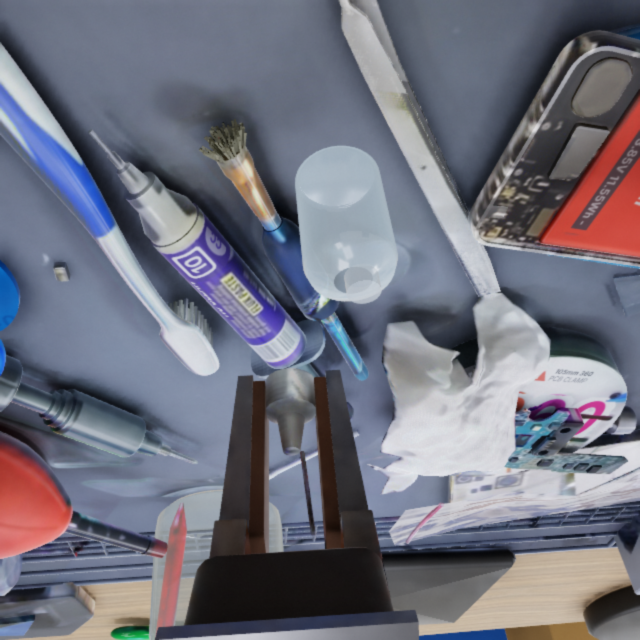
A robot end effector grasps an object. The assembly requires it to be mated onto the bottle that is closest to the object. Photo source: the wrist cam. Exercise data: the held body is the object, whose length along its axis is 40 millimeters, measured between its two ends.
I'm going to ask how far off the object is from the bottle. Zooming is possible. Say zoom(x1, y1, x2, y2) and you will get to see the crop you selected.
zoom(90, 210, 440, 560)
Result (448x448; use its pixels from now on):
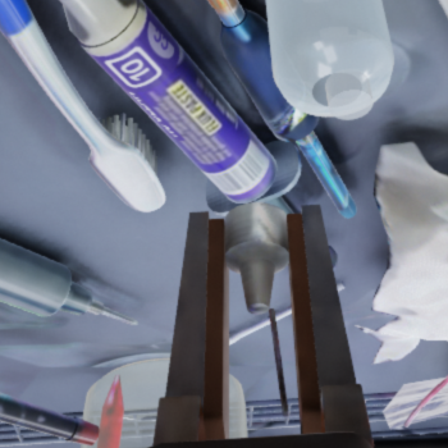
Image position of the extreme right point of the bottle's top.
x=373, y=102
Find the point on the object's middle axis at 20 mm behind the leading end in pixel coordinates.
x=258, y=309
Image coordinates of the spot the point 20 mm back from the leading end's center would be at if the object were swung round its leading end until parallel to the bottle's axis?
x=264, y=309
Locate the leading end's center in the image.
x=256, y=221
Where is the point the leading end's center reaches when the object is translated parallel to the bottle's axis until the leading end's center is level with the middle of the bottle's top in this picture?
x=248, y=132
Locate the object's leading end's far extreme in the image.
x=260, y=239
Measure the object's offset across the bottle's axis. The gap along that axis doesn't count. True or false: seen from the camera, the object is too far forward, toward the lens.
False
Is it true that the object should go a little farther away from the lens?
No
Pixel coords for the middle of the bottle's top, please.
x=350, y=105
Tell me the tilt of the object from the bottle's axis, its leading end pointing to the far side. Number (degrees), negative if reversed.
1
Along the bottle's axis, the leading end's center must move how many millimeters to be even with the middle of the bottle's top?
24 mm
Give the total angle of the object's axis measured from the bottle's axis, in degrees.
3
